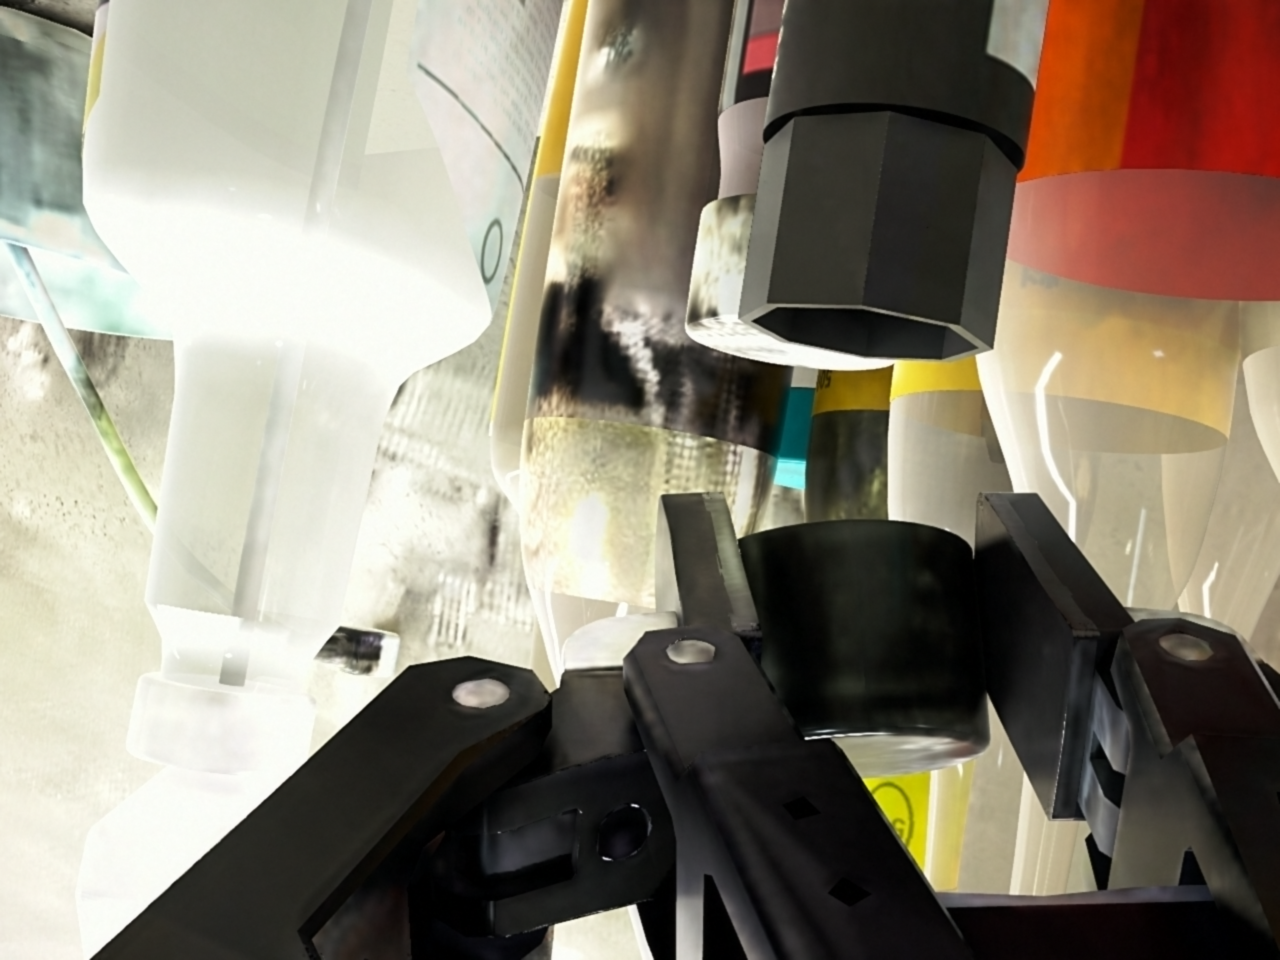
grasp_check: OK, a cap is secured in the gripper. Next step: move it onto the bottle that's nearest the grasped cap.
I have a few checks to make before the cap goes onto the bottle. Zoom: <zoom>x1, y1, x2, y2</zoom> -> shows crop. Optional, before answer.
<zoom>650, 250, 1280, 880</zoom>
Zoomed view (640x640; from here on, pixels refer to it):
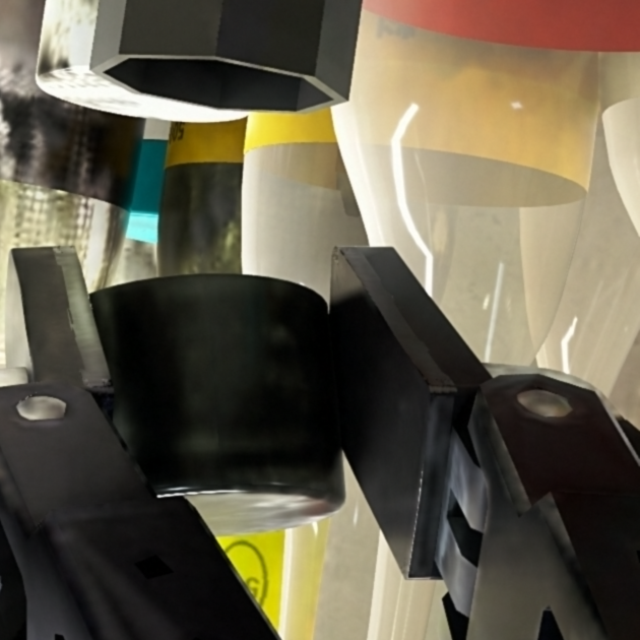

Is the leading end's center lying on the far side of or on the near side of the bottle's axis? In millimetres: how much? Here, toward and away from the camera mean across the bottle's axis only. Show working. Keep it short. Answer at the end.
Leading end at [188, 316], bottle at [216, 85]
Gap along the axis ≈ 24.9 mm
Pushed straight on, it lands at [217, 116]
Its miss has a component of 30.1 px to the far side
Scale that way ≈ 1.66 px/mm
Offset = 30.1 / 1.66 = 18.1 mm
Answer: 18.1 mm to the far side

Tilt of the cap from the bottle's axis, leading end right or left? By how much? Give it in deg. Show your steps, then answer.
Leading end at [188, 316]
20 mm back along its center line: [202, 480]
If it were straight, that would be at [165, 480]
The difference has a component of 36.2 px right
At about 8.53 px/mm, that's 36.2 / 8.53 = 4.2 mm
Its rear end leans asin(4.2 / 20) = 12° that way, so its leading end points left
Answer: 12° left

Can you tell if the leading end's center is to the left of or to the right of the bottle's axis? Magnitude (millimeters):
0.6 mm right

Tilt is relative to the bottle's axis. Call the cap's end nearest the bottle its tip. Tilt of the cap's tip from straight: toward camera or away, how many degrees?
Away, 14°

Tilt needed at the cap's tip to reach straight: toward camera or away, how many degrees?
Toward, 14°

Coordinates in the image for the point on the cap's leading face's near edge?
[186, 272]

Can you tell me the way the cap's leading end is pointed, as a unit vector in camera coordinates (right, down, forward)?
[-0.03, -0.94, 0.34]

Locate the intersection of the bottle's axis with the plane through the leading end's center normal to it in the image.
[184, 307]
